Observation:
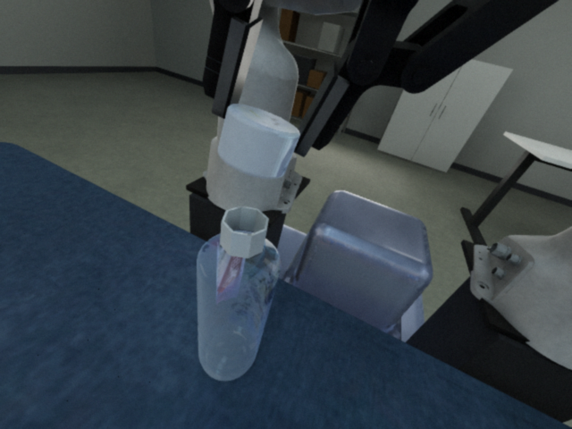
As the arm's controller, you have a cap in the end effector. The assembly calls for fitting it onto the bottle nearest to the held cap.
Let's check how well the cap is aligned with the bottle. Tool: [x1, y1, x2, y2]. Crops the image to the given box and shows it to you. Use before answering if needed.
[160, 110, 330, 280]
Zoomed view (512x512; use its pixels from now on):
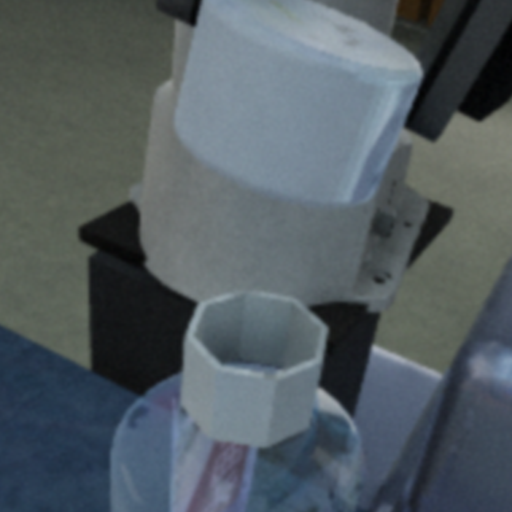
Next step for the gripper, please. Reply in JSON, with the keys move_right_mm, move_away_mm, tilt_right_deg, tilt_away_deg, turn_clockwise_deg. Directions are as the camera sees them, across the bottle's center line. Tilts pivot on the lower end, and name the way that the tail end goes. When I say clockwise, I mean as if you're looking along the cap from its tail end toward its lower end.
{"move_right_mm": 0.9, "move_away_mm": 2.6, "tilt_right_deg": -9, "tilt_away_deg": -3, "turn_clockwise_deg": 0}
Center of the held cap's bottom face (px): (277, 158)
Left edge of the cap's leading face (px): (173, 123)
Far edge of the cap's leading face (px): (281, 123)
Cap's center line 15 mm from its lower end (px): (306, 67)
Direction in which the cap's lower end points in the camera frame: [-0.36, 0.79, 0.50]
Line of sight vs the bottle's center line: 52 deg
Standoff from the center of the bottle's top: 36.9 mm
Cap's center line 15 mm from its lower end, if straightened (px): (290, 64)
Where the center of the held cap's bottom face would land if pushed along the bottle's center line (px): (252, 338)
